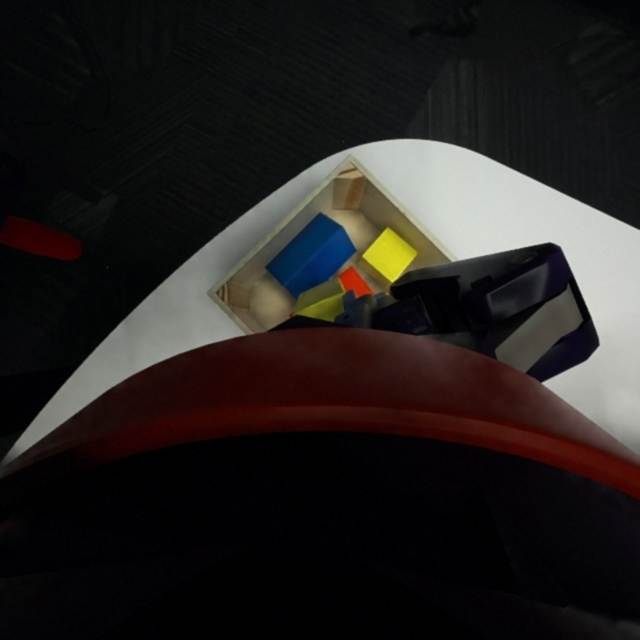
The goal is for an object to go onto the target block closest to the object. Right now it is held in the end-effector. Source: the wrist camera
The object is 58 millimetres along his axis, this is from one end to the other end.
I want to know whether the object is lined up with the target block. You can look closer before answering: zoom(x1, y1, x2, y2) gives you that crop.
zoom(260, 240, 420, 400)
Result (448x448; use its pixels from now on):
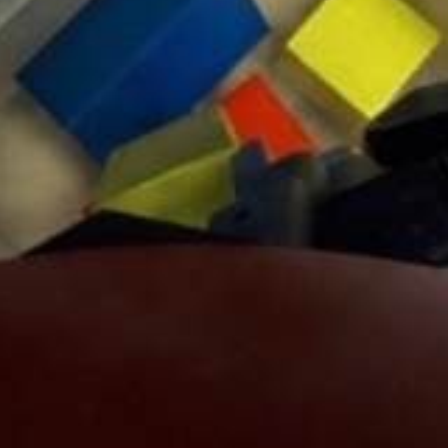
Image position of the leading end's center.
[189, 179]
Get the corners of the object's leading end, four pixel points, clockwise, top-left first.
[108, 151], [219, 99], [270, 207], [161, 257]
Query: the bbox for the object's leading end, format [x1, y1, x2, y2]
[108, 99, 270, 257]
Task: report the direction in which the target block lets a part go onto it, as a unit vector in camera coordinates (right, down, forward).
[0.02, 0.03, 1.00]
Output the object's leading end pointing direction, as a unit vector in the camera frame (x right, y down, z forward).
[0.01, -0.24, 0.97]
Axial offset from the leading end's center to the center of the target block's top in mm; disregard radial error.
Unclear from nearly end-on: roughly 0 to 26 mm. A side view would settle it.
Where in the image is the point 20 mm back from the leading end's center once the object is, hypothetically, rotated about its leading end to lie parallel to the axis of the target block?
[190, 172]
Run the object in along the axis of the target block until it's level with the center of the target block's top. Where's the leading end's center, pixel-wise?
[189, 185]
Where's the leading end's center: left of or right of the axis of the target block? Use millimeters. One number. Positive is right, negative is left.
-3
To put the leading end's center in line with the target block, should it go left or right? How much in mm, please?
3 mm right
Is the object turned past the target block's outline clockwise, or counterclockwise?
clockwise
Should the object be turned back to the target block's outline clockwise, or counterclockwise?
counterclockwise
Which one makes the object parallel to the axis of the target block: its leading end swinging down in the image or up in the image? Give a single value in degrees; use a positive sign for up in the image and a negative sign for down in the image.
-16
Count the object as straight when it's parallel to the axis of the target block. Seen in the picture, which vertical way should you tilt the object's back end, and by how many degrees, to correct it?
Up, 16°
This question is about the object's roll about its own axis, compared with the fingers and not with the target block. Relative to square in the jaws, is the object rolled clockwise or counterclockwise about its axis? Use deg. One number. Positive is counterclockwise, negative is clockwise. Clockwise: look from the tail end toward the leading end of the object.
-5
